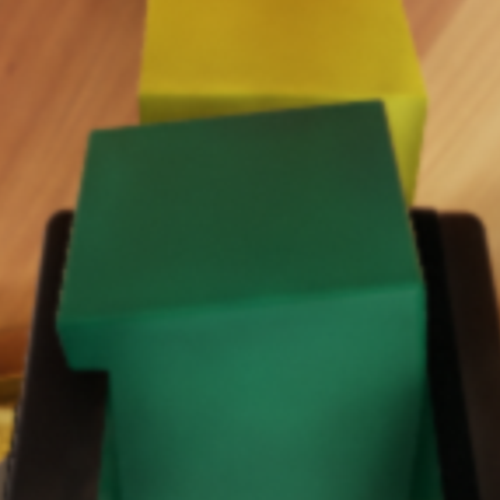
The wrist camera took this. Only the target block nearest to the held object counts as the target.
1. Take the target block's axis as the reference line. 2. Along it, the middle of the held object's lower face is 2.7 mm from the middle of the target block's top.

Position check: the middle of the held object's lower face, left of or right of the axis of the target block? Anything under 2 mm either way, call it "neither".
left
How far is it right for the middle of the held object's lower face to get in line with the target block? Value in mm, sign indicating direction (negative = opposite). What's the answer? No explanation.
3
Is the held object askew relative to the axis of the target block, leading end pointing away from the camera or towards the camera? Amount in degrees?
0°
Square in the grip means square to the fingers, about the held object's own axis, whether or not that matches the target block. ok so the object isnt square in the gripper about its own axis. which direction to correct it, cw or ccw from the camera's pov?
cw
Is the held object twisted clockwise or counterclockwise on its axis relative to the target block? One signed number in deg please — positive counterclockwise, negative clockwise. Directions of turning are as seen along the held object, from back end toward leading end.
8
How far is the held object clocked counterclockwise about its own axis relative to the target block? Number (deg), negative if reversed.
8
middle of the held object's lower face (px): (252, 231)
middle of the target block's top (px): (279, 215)
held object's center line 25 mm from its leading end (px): (258, 397)
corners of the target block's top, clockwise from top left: (135, 91), (431, 97), (399, 318), (146, 317)
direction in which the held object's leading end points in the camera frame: [-0.05, -0.66, 0.75]
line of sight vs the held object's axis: 36°
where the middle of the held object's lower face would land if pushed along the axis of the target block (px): (252, 216)
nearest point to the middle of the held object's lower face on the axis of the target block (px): (280, 229)
